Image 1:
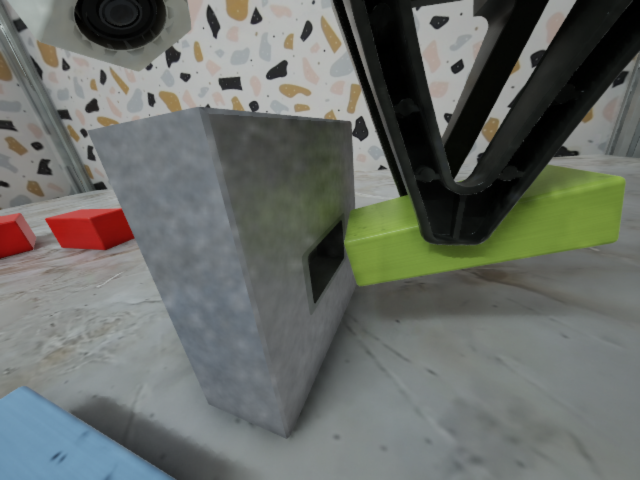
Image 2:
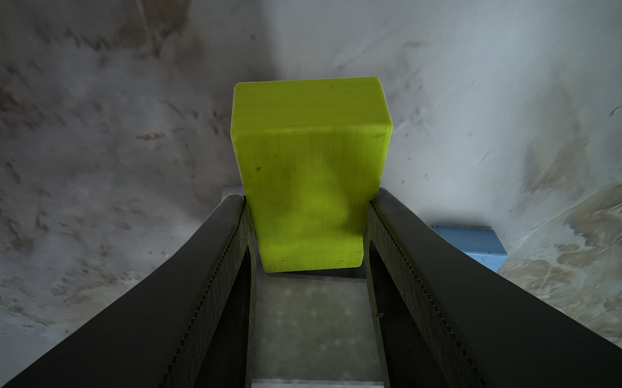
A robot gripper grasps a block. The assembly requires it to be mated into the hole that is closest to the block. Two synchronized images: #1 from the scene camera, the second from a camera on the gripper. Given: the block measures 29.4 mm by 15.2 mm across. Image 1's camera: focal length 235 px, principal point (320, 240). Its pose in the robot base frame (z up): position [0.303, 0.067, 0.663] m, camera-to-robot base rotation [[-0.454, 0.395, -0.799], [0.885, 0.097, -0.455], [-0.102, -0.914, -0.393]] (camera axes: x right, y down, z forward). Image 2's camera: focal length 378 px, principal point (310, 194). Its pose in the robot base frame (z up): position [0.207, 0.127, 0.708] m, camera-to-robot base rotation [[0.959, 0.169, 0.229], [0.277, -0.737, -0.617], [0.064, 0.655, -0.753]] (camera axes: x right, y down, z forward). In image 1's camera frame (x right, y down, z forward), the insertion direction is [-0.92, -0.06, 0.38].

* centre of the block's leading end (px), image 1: (352, 243)
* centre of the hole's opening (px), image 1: (329, 256)
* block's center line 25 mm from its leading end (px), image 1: (433, 225)
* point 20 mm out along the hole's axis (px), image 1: (393, 262)
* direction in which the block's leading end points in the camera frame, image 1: [-0.93, 0.22, 0.28]
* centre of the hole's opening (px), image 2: (321, 256)
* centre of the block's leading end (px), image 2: (311, 248)
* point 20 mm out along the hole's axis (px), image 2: (335, 213)
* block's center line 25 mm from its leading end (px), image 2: (310, 203)
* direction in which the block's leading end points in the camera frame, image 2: [0.01, 0.59, 0.81]
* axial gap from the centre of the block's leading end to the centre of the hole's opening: 6.5 mm
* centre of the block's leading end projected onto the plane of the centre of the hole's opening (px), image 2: (307, 262)
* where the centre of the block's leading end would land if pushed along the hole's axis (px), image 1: (334, 242)

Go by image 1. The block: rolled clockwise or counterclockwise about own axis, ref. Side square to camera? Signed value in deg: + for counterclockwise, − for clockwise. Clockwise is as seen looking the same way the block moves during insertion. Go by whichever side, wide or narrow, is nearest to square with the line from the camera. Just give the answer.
23

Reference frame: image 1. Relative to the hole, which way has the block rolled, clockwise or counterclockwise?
counterclockwise

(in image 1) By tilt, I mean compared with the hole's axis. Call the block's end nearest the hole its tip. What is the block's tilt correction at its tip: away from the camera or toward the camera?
The tip needs 5° away from the camera.

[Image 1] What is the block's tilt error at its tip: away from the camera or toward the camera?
The tip is off by 5° toward the camera.

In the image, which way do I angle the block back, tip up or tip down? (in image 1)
Tip up

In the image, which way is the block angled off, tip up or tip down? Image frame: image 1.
Tip down

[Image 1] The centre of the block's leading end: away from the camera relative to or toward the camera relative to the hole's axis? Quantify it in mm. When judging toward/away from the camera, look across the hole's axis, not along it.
3.1 mm away

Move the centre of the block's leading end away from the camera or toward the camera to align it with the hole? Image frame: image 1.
toward

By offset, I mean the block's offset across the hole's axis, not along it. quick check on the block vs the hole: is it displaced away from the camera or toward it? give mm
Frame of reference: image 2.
toward the camera, 4.2 mm

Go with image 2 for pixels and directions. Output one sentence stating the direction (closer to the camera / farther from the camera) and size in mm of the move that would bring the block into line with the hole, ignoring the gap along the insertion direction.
Move it 4.2 mm farther from the camera.
